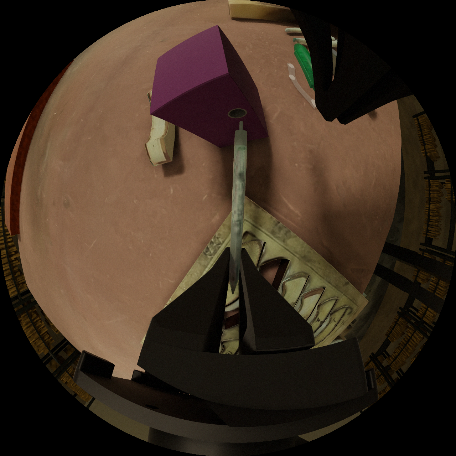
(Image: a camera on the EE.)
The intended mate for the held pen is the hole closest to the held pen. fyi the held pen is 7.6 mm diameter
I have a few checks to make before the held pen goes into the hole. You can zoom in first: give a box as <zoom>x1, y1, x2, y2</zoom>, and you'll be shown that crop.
<zoom>190, 90, 290, 190</zoom>
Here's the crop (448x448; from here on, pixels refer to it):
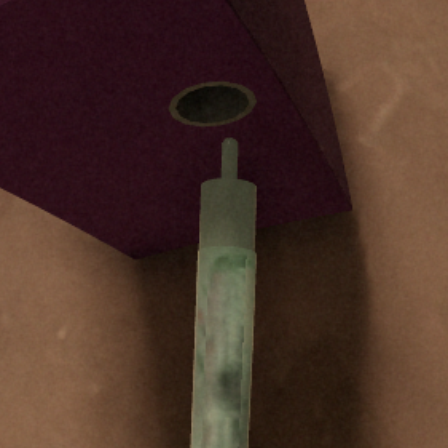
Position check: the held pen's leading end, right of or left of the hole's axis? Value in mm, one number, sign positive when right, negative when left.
1.6
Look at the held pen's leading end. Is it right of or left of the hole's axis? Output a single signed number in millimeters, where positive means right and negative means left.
1.6
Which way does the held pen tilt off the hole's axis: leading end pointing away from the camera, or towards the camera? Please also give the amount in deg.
8 degrees towards
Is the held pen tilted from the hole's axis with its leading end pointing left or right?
right
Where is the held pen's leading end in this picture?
[230, 138]
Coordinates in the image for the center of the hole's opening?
[212, 105]
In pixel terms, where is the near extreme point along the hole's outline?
[209, 85]
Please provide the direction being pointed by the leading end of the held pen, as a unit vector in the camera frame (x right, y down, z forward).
[0.04, -0.95, -0.30]
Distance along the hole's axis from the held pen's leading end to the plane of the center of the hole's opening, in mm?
6.0 mm
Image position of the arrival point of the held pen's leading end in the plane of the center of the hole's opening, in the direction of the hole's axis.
[224, 103]
